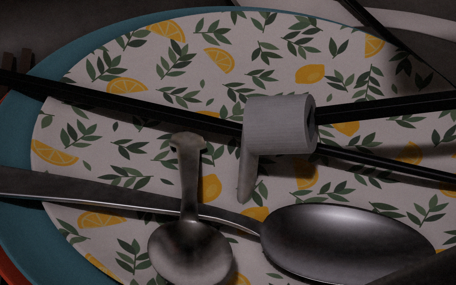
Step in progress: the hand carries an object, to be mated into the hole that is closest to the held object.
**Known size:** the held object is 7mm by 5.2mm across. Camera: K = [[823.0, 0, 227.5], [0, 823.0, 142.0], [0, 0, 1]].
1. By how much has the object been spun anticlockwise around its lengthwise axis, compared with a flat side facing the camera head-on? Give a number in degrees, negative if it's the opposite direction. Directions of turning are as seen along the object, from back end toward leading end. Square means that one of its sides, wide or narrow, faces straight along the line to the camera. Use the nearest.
27

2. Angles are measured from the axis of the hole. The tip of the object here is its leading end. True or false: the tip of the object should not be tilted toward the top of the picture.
False

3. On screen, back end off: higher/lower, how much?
Higher, 4°

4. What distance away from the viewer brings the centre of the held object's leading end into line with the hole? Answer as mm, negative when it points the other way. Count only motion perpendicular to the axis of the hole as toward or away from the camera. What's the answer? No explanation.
-1.0

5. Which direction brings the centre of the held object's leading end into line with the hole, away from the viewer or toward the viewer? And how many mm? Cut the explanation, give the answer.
Toward, 1.0 mm

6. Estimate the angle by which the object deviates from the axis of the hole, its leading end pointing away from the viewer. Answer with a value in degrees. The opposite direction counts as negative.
-6

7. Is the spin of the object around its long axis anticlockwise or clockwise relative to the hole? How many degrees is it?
Clockwise, 5°
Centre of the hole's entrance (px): (311, 123)
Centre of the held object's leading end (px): (315, 116)
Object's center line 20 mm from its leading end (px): (366, 110)
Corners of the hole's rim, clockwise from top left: (311, 105), (316, 125), (310, 142), (306, 121)
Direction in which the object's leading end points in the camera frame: [-0.97, 0.11, 0.23]
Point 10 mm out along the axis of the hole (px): (336, 122)
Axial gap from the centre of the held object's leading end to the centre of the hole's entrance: 1.3 mm
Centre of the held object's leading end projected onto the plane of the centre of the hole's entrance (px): (311, 116)
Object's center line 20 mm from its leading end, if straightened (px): (366, 114)
